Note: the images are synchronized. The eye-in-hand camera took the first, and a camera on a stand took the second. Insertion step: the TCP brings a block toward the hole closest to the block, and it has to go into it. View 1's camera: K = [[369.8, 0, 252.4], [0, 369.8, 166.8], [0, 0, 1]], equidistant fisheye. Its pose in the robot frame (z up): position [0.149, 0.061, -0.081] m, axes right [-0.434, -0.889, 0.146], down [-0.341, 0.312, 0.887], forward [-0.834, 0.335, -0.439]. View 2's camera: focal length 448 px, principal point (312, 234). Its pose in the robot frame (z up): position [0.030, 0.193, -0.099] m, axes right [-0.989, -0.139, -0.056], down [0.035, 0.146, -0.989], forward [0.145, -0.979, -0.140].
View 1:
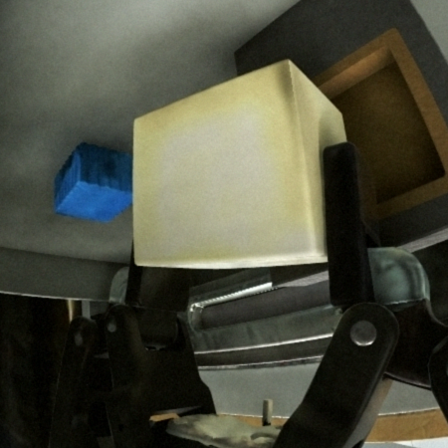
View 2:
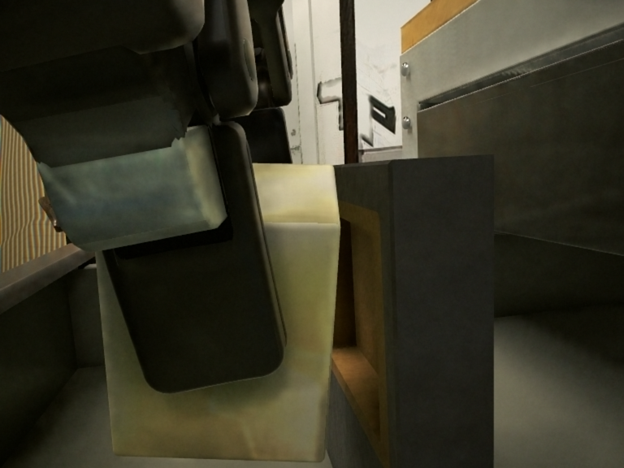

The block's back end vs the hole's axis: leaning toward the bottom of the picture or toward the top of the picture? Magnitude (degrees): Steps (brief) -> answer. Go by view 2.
Leading end at (330, 285)
10 mm back along its center line: (285, 283)
If it were straight, that would be at (285, 290)
The difference has a component of 7.2 px toward the top of the picture
At about 4.59 px/mm, that's 7.2 / 4.59 = 1.6 mm
Its back end leans asin(1.6 / 10) = 9° that way, so its leading end points toward the bottom of the picture
So: Up, 9°
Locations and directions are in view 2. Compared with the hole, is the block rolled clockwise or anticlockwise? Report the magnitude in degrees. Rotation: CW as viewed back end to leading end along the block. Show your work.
Across its leading end, its midline runs from (324, 375) to (337, 183)
Matched to the hole, that would run from (325, 384) to (336, 181)
So it's rolled about 10° clockwise
So: Clockwise, 10°
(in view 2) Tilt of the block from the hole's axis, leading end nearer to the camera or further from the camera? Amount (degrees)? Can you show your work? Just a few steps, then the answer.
Leading end at (330, 285)
10 mm back along its center line: (285, 283)
If it were straight, that would be at (285, 290)
The difference has a component of 0.8 px further from the camera
At about 0.49 px/mm, that's 0.8 / 0.49 = 1.6 mm
Its back end leans asin(1.6 / 10) = 9° that way, so its leading end points nearer to the camera
So: Nearer, 9°
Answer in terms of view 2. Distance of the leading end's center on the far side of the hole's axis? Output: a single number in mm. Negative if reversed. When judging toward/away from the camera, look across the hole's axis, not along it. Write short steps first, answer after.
View 2: leading end at (330, 285), hole at (344, 303)
View 1: leading end at (276, 196), hole at (340, 142)
Let g be the gap along the axis, d the offset away from view 2's camera, and s the offset downward in view 2
s ≈ -4.5 mm
In view 2 it looks 2.5 mm out along the axis: 0.97 g + 0.23 d = 2.5
In view 1 it looks 25.6 mm across the axis (down is positive): -0.92 d - 0.39 s = 25.6
Solving: g = 8.7 mm, d = -25.9 mm
So: -25.9
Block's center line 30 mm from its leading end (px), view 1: (223, 180)
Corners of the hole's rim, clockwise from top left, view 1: (265, 120), (389, 42), (446, 174), (288, 240)
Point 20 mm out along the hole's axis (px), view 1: (304, 123)
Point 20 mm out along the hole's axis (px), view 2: (272, 310)
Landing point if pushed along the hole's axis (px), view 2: (367, 282)
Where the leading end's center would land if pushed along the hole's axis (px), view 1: (292, 201)
